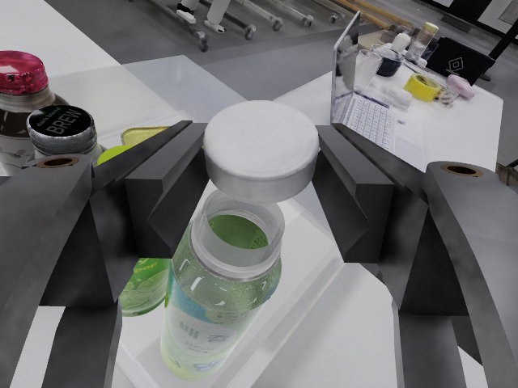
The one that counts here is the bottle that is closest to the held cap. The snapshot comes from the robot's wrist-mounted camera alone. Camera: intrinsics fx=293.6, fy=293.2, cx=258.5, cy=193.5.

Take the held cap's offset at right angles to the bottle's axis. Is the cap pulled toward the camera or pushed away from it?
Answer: pushed
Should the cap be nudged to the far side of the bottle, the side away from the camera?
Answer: No
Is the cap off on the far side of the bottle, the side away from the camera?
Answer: Yes
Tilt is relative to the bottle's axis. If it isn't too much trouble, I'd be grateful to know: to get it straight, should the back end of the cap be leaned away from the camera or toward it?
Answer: Away
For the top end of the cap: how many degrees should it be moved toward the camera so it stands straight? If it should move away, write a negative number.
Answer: -10°
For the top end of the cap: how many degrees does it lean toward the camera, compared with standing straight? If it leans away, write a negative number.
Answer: +10°
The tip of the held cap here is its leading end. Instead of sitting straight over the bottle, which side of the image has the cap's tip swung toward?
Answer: Right
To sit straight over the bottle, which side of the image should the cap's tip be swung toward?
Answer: Left
